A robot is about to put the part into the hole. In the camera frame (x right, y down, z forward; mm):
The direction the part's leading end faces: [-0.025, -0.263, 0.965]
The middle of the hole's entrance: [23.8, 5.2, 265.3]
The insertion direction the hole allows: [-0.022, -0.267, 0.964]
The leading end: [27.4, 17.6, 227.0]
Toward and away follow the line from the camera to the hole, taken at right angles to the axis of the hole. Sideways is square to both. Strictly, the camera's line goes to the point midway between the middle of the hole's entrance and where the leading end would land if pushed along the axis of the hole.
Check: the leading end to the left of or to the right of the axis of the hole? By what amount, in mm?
1.9 mm right

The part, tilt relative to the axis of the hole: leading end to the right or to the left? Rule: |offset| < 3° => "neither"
neither

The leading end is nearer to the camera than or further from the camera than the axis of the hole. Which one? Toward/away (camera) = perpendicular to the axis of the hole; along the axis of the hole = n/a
Further
